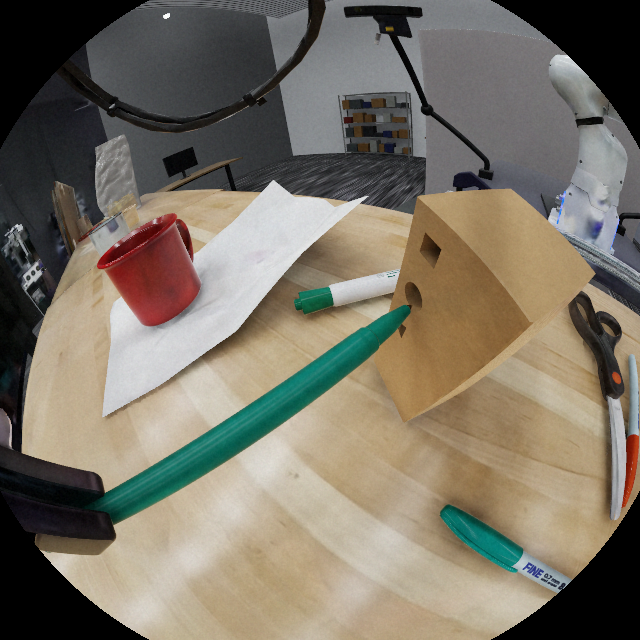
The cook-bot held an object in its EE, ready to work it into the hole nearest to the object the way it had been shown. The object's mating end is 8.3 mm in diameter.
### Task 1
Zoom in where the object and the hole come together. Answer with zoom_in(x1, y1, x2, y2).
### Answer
zoom_in(320, 230, 450, 360)
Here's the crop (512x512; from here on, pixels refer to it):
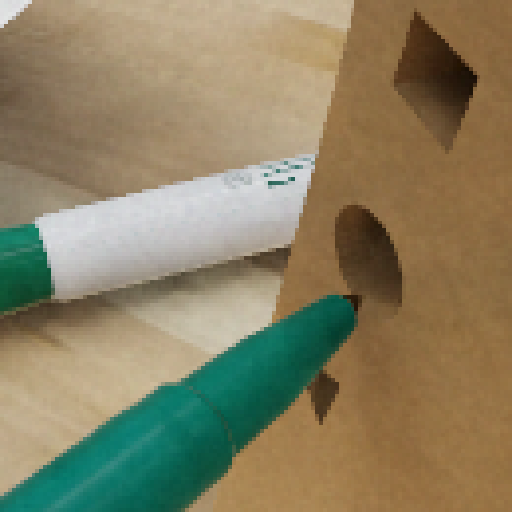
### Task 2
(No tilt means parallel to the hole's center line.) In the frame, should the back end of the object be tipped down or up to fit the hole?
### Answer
up
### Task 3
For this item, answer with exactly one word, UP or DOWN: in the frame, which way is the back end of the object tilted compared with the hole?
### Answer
DOWN
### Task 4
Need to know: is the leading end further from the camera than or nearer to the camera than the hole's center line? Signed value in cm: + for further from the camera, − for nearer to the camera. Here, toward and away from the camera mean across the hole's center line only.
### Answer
0.24
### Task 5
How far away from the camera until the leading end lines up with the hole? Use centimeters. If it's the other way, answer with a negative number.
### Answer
-0.24
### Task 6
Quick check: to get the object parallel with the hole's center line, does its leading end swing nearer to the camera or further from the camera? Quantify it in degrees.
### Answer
nearer, 17°
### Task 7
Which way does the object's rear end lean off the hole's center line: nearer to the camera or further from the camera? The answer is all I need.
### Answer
nearer
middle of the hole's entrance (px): (367, 263)
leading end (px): (362, 295)
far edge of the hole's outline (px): (341, 273)
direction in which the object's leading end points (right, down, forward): [0.77, -0.49, 0.42]
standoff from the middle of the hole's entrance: 0.02 cm
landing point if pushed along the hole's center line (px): (364, 294)
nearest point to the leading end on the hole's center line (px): (365, 263)
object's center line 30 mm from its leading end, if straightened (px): (27, 415)
